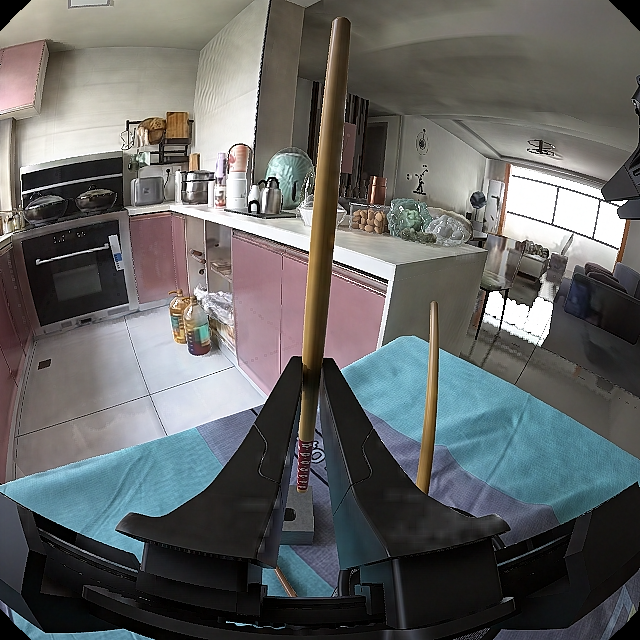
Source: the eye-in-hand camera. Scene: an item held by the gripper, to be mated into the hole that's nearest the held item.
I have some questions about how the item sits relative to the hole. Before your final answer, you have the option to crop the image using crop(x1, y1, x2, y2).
crop(250, 460, 350, 560)
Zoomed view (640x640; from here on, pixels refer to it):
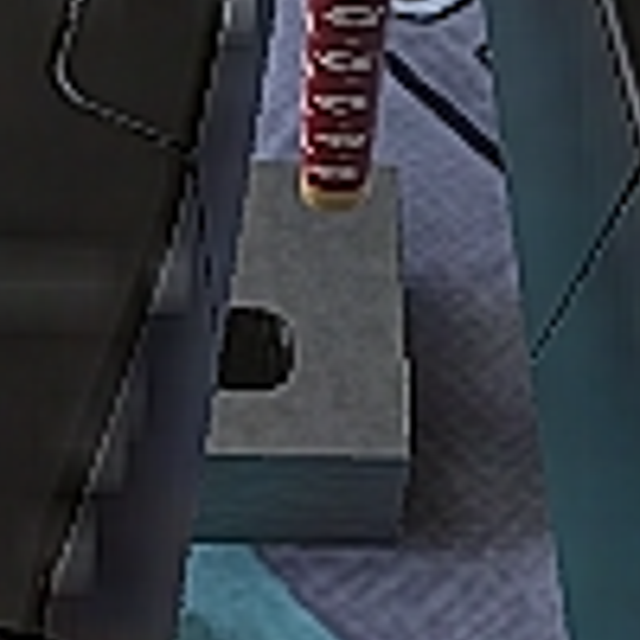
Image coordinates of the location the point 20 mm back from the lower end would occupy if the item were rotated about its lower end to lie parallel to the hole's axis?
(342, 91)
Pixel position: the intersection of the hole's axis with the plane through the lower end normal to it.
(244, 276)
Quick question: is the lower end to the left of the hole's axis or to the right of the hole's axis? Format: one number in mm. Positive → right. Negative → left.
9.4
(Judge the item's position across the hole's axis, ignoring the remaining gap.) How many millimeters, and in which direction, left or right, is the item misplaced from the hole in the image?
9.4 mm, right
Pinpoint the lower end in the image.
(335, 184)
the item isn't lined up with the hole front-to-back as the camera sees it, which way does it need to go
forward, toward the camera
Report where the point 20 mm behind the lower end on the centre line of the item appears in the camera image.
(339, 126)
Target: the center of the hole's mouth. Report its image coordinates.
(244, 349)
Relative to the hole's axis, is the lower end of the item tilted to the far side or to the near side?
Far side
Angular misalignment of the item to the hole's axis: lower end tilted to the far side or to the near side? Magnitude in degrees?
12.4° to the far side
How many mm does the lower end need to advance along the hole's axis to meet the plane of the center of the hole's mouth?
19.2 mm
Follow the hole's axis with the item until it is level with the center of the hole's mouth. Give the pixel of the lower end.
(328, 262)
